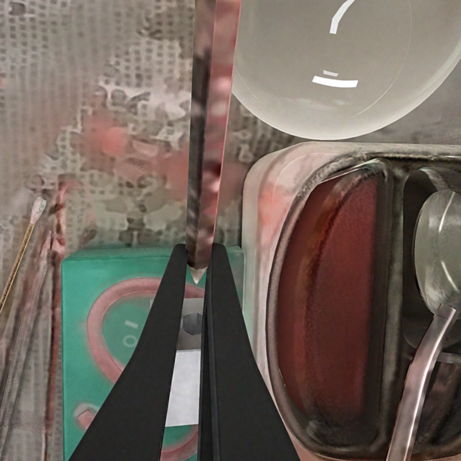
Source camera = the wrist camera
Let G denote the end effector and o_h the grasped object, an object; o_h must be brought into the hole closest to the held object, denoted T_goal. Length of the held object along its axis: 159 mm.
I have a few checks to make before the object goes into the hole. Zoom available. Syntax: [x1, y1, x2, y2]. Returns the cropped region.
[70, 200, 270, 400]
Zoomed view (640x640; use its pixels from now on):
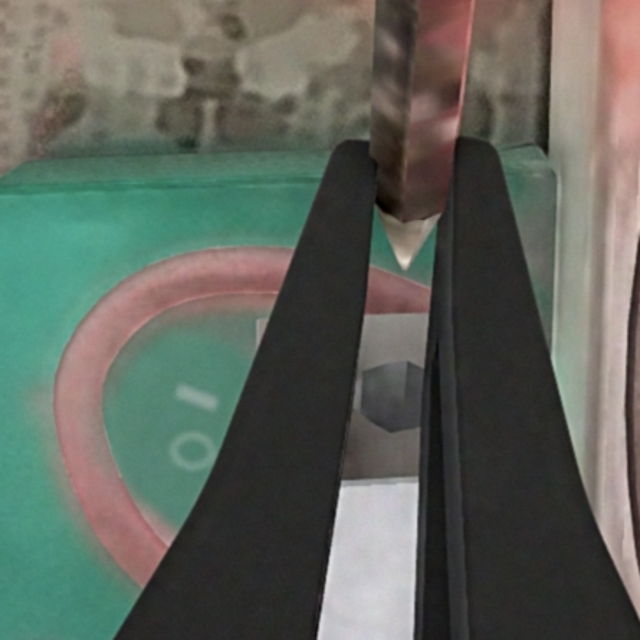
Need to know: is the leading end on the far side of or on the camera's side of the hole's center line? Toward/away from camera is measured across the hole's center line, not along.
far side
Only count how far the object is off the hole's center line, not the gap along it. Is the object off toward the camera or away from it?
away
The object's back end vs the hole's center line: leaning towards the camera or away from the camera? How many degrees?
towards, 14°
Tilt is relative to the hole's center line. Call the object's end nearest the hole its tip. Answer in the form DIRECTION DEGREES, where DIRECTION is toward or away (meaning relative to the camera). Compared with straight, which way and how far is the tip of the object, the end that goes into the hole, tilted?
away 14
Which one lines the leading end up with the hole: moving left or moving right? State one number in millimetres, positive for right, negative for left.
0.5
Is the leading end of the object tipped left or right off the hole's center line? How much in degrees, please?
0°
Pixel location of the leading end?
(404, 266)
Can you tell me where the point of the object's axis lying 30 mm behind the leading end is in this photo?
(423, 36)
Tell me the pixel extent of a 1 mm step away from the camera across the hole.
8.1
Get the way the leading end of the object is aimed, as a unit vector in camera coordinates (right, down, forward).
[-0.11, 0.65, 0.75]
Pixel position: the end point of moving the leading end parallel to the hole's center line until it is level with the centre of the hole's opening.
(395, 375)
